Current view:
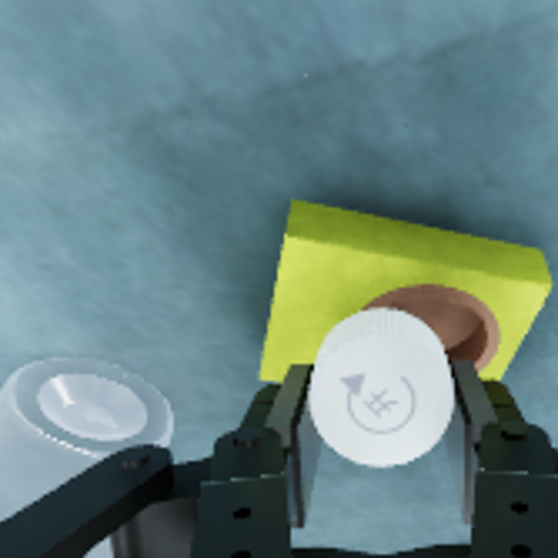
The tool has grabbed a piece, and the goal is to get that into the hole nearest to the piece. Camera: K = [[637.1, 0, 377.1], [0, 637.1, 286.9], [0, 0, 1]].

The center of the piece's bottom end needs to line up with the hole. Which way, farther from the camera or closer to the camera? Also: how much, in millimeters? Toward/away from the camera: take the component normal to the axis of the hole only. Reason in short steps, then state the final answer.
Leading end at (381,371), hole at (423,341)
Gap along the axis ≈ 11.6 mm
Pushed straight in, it lands at (381,337)
Its miss has a component of 6.0 px closer to the camera
Scale that way ≈ 2.74 px/mm
Offset = 6.0 / 2.74 = 2.2 mm
Final answer: 2.2 mm farther

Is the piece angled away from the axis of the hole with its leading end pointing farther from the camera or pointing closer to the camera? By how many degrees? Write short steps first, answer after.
If it were straight, the piece would be seen about 48° from end-on
It's seen about 20° from end-on
Its back end leans 48 - 20 = 28° closer to the camera, so its leading end points farther from the camera
Final answer: 28 deg farther
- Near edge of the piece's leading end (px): (378,307)
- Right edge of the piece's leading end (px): (447,369)
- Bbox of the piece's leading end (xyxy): [315, 307, 447, 432]
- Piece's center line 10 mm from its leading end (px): (381,387)
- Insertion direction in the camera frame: [0.01, -0.66, 0.75]
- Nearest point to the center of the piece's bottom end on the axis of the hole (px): (426,376)
